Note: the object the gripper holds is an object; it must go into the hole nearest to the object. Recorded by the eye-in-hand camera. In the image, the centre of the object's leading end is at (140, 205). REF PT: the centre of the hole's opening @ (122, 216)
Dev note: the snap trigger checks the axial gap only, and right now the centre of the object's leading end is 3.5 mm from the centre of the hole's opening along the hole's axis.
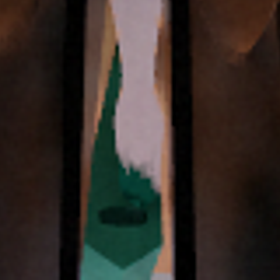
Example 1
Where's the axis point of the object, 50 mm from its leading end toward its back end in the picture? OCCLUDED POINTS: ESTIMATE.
(140, 148)

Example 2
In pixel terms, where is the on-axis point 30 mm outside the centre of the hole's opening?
(131, 181)

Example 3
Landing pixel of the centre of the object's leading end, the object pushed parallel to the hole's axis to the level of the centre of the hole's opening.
(139, 209)

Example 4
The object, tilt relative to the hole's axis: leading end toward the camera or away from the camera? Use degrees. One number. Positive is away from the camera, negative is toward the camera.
3.5

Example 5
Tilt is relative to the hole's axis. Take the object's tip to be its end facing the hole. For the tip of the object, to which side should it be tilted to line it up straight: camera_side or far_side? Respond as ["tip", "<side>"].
["tip", "camera_side"]

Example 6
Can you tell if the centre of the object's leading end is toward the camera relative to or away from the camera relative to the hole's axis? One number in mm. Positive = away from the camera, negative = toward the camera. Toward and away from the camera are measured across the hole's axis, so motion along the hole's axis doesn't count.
3.4

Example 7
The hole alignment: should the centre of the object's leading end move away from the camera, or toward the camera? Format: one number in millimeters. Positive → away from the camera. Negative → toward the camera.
-3.4

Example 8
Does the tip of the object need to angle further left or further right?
Further left

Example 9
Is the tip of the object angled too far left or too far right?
Too far right

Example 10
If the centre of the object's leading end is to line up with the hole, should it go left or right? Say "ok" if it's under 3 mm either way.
left

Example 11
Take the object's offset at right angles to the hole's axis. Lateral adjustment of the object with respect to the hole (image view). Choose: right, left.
Left
